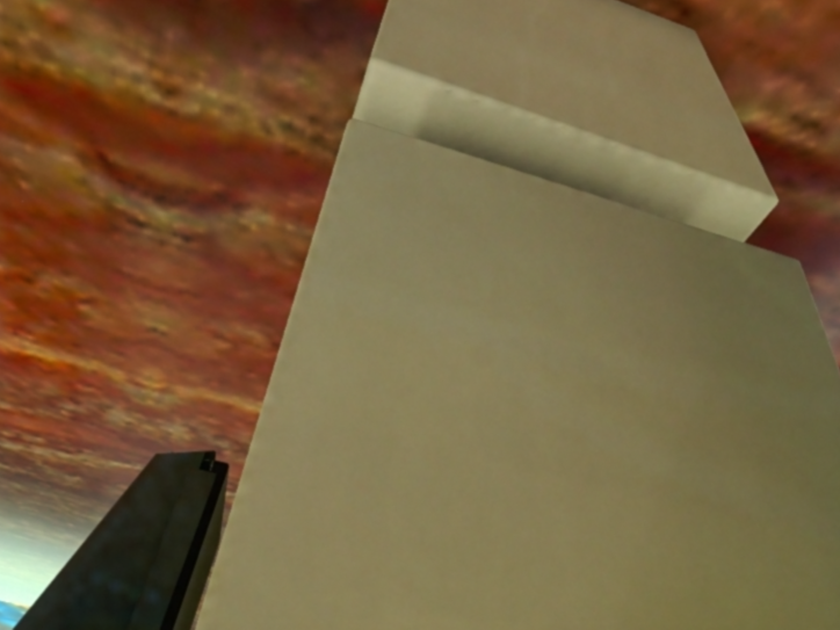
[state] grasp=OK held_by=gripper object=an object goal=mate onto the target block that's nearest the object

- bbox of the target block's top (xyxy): [280, 54, 786, 437]
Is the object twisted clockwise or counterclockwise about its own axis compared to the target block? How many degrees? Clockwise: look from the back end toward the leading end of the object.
1.1° counterclockwise
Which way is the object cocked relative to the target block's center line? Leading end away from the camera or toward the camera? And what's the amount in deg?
4.4° toward
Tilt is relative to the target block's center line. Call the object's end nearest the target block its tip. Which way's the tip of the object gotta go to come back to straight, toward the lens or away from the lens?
Away
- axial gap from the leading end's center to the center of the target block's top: 8.0 mm
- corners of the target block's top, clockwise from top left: (368, 54), (786, 201), (578, 437), (280, 354)
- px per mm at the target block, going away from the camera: 4.6
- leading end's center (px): (496, 330)
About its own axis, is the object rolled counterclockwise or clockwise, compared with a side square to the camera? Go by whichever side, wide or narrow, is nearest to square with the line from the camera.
clockwise
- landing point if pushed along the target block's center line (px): (497, 295)
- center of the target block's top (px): (497, 289)
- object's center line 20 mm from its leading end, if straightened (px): (496, 439)
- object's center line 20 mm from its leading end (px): (491, 445)
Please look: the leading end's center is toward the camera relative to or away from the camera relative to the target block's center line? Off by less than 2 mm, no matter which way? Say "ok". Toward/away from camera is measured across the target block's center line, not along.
ok
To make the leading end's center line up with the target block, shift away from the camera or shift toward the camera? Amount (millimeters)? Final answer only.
1.3 mm toward
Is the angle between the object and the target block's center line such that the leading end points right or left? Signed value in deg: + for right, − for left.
1.8
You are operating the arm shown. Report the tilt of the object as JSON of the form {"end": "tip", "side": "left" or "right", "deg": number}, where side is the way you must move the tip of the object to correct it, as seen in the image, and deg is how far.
{"end": "tip", "side": "left", "deg": 1.8}
